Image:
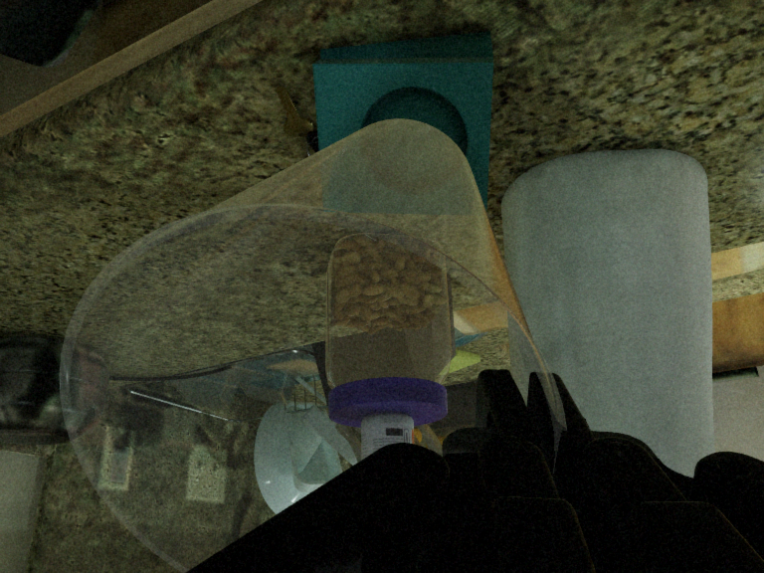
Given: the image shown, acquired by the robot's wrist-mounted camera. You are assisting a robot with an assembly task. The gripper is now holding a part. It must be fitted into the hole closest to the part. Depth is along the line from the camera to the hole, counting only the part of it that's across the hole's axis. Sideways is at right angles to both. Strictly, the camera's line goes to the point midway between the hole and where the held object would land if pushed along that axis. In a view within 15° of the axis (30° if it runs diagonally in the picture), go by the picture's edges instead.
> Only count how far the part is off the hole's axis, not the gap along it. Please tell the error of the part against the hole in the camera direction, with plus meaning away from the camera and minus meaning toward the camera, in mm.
-13.9 mm

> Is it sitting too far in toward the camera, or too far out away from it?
Too far in toward the camera

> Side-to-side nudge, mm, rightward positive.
-3.8 mm

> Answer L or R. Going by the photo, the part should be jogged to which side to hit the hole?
L

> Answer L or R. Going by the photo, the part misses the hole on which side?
R
